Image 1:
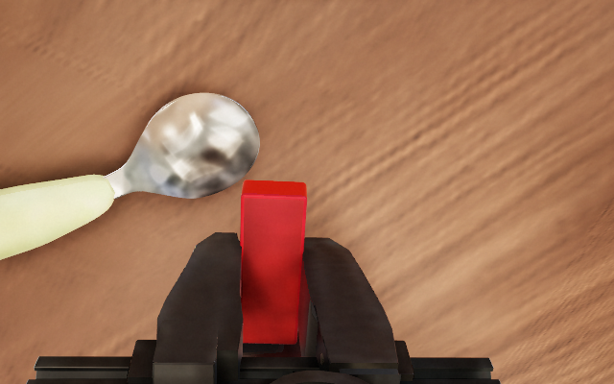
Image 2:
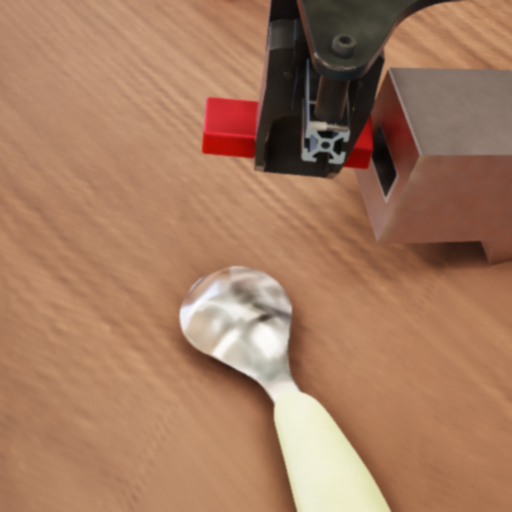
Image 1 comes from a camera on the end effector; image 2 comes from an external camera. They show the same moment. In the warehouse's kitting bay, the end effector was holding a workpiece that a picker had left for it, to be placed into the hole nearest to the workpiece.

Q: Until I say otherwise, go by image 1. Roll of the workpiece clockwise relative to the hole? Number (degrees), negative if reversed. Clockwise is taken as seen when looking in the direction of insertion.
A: -4.4
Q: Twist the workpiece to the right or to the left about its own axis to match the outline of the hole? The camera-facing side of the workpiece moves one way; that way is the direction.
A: Left
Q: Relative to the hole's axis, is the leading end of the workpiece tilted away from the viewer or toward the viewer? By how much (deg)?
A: Toward, 1.4 deg
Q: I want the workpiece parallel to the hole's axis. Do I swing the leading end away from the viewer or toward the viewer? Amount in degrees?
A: Away, 1.4 deg
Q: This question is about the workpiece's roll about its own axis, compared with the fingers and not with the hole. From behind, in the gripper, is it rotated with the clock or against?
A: with
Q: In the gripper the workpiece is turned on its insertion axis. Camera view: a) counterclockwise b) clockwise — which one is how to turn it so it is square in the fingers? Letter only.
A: a
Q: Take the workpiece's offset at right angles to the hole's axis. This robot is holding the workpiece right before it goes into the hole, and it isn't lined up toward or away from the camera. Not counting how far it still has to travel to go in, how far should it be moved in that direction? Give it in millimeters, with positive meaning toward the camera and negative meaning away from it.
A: -3.8 mm
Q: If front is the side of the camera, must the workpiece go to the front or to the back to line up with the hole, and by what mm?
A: To the back, 3.8 mm.
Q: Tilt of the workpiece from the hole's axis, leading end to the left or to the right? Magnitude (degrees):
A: Left, 14.5 deg
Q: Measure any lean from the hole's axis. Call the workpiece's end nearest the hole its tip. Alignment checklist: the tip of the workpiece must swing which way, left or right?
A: right
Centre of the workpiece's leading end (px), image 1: x=268, y=334
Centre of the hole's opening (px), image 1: x=248, y=338
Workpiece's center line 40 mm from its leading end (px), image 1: x=273, y=217
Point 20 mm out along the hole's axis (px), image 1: x=232, y=289
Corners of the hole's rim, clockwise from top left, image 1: x=220, y=327, x=281, y=321, x=278, y=350, x=214, y=355
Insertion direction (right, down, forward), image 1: [0.17, 0.81, 0.56]
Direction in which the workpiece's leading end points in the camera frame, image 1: [-0.07, 0.87, 0.49]
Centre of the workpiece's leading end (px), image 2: x=370, y=140
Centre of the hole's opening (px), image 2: x=382, y=161
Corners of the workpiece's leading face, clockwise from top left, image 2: x=371, y=110, x=374, y=149, x=368, y=170, x=366, y=132
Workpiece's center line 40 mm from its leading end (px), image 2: x=234, y=127
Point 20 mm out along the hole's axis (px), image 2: x=317, y=162
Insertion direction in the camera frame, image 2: [0.96, -0.03, 0.27]
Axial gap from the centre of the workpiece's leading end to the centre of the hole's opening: 2.6 mm
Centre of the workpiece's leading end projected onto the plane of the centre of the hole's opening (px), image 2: x=378, y=140
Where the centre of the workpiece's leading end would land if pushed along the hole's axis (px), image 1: x=270, y=340
